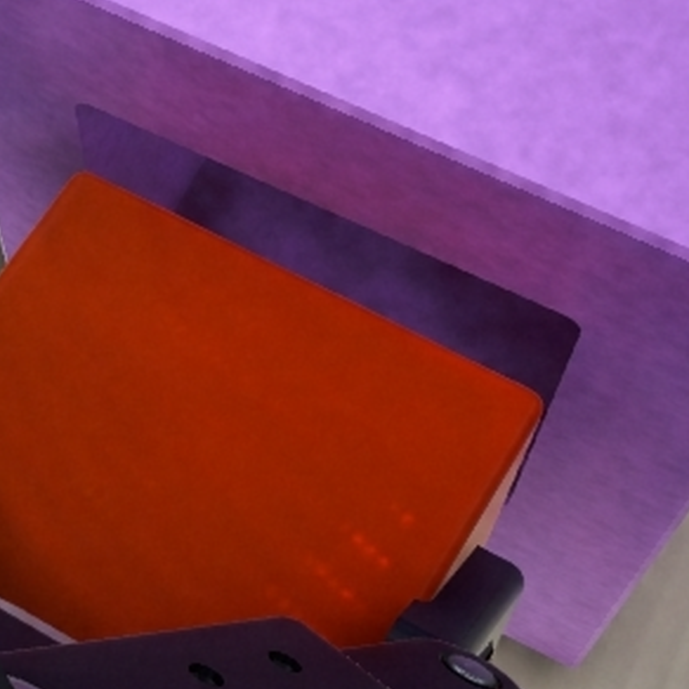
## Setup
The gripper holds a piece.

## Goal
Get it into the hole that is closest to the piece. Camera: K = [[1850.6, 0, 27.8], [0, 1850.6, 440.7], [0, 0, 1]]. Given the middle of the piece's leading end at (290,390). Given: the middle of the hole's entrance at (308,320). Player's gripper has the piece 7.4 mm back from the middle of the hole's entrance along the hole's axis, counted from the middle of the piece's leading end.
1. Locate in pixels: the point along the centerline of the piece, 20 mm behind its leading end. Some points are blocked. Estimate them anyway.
(198,533)
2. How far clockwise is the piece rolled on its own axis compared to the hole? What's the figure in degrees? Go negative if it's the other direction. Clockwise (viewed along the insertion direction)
0
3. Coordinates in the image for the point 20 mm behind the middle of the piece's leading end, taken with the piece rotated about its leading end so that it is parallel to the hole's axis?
(203,543)
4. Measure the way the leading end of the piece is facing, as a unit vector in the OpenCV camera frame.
[0.54, -0.77, 0.34]
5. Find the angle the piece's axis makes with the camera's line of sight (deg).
64
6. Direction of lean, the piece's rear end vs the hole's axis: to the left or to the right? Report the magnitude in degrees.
3° left
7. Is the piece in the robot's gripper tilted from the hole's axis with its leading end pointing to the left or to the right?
Right
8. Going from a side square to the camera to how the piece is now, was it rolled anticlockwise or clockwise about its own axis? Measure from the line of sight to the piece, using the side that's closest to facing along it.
Anticlockwise
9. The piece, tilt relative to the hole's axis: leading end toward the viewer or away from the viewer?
Away
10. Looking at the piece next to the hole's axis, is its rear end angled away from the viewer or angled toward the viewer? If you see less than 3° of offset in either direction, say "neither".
Toward
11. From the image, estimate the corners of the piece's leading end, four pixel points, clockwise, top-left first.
(83,155), (555,388), (466,590), (94,391)
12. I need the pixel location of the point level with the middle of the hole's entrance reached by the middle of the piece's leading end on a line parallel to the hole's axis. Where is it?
(321,335)
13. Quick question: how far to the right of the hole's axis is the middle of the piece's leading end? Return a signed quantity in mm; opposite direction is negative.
1.9
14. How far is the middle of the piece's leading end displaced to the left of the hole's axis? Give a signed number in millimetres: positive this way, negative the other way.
-1.9
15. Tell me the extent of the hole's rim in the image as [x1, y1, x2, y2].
[73, 96, 584, 509]
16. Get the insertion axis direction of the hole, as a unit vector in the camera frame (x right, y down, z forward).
[0.50, -0.83, 0.25]
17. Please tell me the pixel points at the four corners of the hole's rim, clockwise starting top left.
(73,96), (584,324), (506,509), (109,318)
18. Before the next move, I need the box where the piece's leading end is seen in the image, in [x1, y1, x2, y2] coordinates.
[83, 155, 555, 590]
